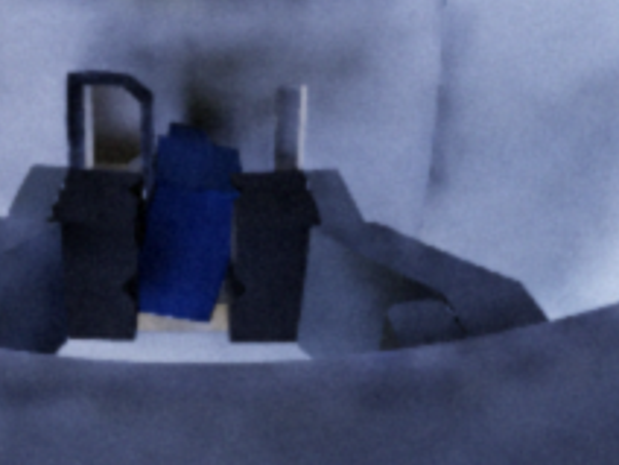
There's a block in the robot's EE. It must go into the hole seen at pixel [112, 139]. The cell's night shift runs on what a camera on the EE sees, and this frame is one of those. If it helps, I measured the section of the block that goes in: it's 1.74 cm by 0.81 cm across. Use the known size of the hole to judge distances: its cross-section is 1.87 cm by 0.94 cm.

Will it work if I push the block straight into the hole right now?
No. Twist the block 11° counterclockwise, as seen from its back end. Shift the block 12.0 mm left and 4.1 mm toward the camera. Then guide it straight in.
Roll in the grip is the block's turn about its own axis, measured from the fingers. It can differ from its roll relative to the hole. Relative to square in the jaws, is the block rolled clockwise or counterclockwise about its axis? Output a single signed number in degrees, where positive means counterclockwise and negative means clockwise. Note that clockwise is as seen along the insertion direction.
-11
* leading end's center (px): [183, 174]
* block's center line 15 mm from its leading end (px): [183, 218]
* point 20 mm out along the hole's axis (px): [98, 196]
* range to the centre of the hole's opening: 11.0 cm
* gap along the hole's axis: 2.0 mm
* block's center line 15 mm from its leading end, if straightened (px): [184, 220]
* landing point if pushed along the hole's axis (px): [183, 168]
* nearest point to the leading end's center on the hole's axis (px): [111, 143]
